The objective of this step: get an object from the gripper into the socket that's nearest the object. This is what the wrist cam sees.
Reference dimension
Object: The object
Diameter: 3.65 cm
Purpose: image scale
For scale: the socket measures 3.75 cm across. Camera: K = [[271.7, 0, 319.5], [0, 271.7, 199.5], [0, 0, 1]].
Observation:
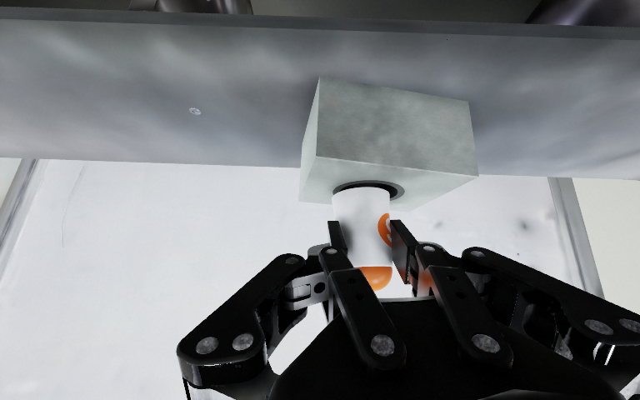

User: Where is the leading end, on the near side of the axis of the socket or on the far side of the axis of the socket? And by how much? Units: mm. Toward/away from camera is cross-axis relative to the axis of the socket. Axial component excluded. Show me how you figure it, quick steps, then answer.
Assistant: Leading end at (360, 197), socket at (367, 193)
Gap along the axis ≈ 3.8 mm
Pushed straight in, it lands at (360, 191)
Its miss has a component of 1.5 px to the near side
Scale that way ≈ 0.51 px/mm
Offset = 1.5 / 0.51 = 2.9 mm
Answer: near side, 2.9 mm

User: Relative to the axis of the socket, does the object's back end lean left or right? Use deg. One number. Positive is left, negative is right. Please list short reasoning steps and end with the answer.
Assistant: Leading end at (360, 197)
50 mm back along its center line: (367, 278)
If it were straight, that would be at (360, 278)
The difference has a component of 6.8 px right
At about 1.74 px/mm, that's 6.8 / 1.74 = 3.9 mm
Its back end leans asin(3.9 / 50) = 4° that way, so its leading end points left
Answer: -4

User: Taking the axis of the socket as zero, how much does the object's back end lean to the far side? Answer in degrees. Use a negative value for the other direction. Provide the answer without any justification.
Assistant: -1

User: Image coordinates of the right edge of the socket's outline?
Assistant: (397, 193)

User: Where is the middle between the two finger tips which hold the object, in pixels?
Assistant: (362, 234)

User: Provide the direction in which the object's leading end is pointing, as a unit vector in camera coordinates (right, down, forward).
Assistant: [-0.03, -0.95, 0.32]
